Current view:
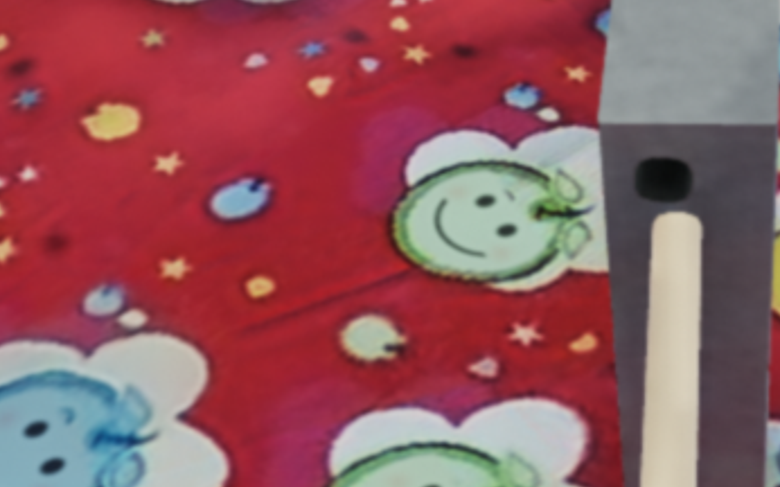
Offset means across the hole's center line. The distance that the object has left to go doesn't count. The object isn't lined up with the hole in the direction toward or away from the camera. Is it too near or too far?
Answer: Too near

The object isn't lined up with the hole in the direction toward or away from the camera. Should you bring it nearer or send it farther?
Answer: Farther

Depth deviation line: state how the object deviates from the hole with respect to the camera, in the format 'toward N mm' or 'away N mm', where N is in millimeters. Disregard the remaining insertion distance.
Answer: toward 3.0 mm

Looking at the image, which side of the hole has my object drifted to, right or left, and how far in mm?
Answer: Right, 1.7 mm

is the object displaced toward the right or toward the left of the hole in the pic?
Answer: toward the right
